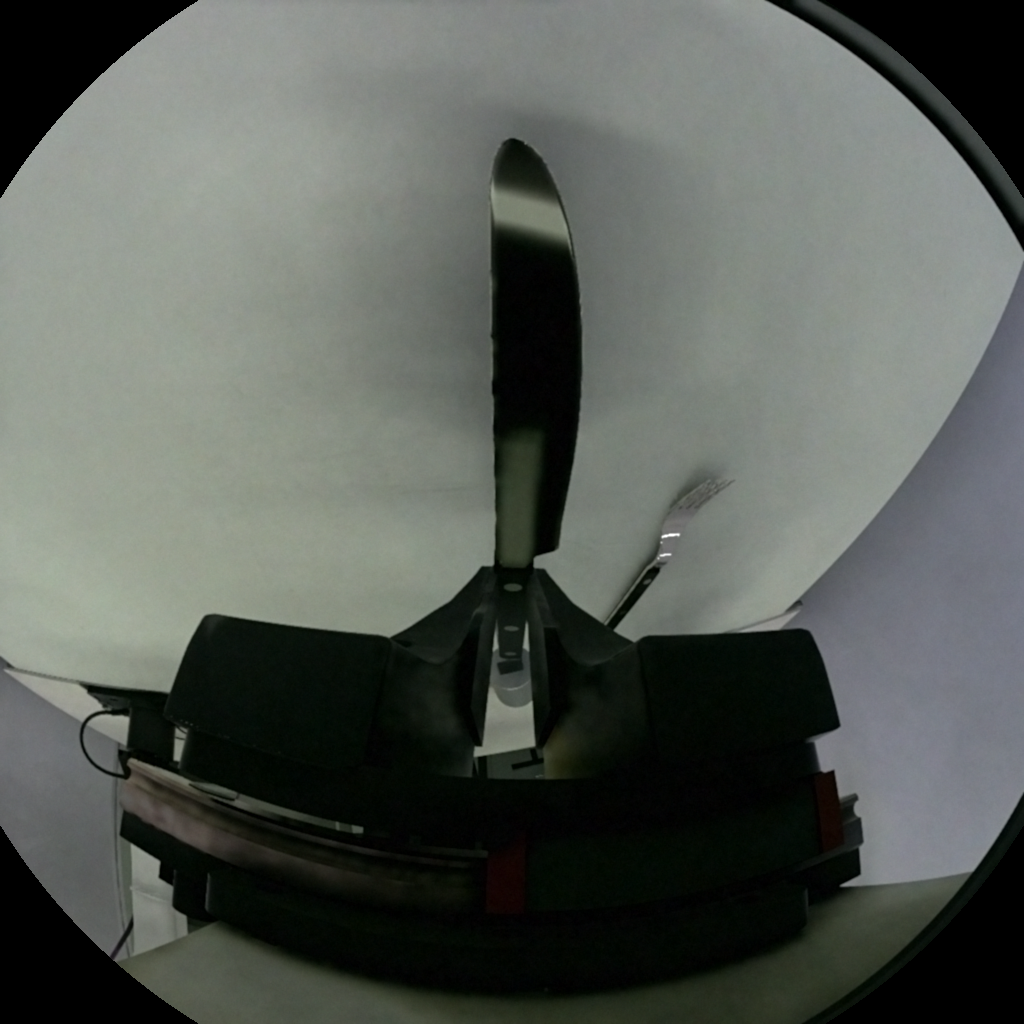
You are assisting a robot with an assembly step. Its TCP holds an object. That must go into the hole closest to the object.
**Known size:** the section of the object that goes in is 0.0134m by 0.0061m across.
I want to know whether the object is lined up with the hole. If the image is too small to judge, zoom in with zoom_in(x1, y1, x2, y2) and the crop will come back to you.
zoom_in(460, 600, 560, 700)
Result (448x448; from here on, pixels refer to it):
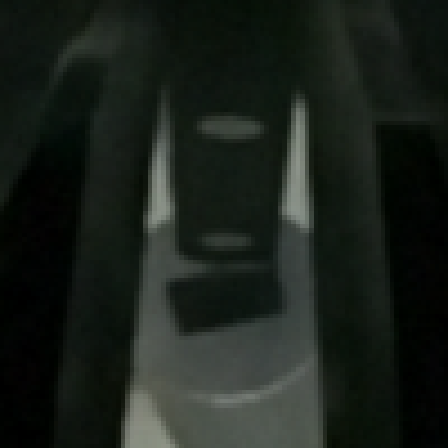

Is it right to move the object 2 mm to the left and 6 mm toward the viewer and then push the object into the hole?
No. Swing the object's rear end 4.0 degrees to the left and 7.7 degrees away from the viewer, pivoting on its leading end. Turn it 14.2 degrees anticlockwise, as seen from its rear end. Then make that move, and guide it straight in.

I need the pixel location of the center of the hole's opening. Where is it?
[225, 296]

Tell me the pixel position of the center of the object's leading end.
[226, 246]

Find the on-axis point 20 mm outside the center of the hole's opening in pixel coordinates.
[210, 242]

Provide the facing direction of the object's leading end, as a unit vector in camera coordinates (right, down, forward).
[-0.02, 0.56, 0.83]

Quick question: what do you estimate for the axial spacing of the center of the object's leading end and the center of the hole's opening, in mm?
2

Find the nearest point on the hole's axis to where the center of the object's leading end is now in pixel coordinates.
[223, 291]

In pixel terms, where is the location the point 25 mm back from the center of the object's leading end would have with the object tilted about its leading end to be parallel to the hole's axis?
[207, 171]

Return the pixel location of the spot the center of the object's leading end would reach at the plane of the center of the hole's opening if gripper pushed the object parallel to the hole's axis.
[227, 252]

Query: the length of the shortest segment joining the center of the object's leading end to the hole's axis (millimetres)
6
